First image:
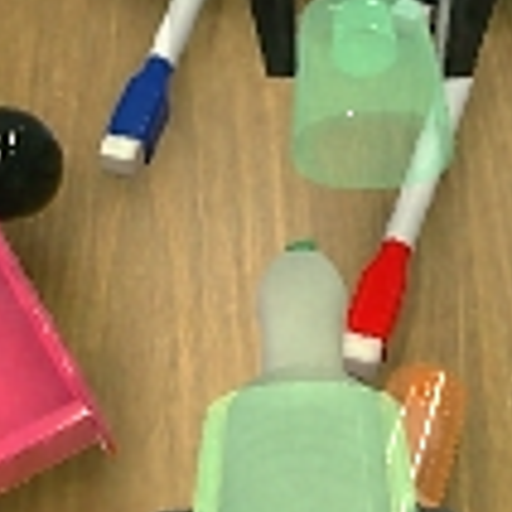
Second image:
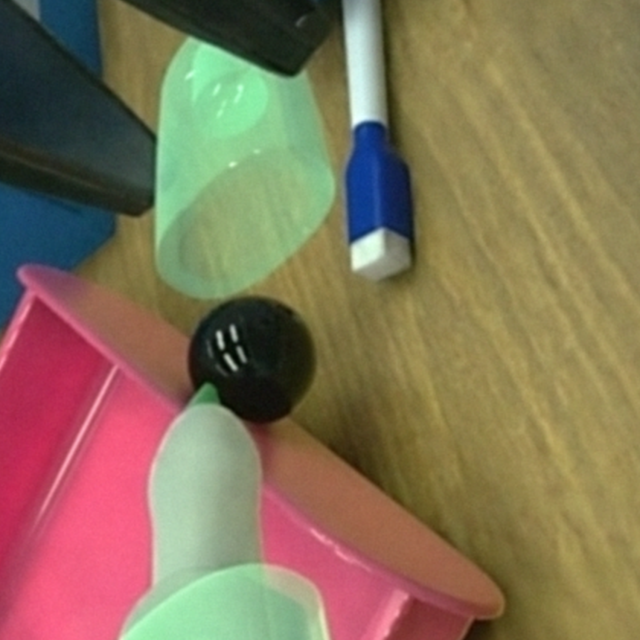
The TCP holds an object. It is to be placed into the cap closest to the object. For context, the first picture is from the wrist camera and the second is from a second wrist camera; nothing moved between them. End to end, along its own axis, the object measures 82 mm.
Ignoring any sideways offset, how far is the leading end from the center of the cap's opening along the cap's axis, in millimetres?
17.6 mm
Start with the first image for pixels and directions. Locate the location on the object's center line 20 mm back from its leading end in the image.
(302, 342)
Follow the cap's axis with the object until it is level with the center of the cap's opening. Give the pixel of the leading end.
(299, 161)
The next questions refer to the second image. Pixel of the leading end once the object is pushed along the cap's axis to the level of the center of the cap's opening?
(192, 290)
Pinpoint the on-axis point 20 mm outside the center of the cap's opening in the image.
(258, 344)
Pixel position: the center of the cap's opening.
(244, 227)
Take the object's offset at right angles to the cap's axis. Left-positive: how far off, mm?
6.9 mm
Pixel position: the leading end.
(199, 393)
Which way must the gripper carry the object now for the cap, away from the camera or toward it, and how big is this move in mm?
Toward the camera, 9.1 mm.
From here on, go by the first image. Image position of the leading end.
(301, 240)
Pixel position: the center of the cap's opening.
(373, 151)
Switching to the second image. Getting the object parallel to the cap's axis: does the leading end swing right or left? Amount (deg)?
1 deg left
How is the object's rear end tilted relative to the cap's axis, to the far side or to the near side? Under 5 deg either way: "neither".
neither
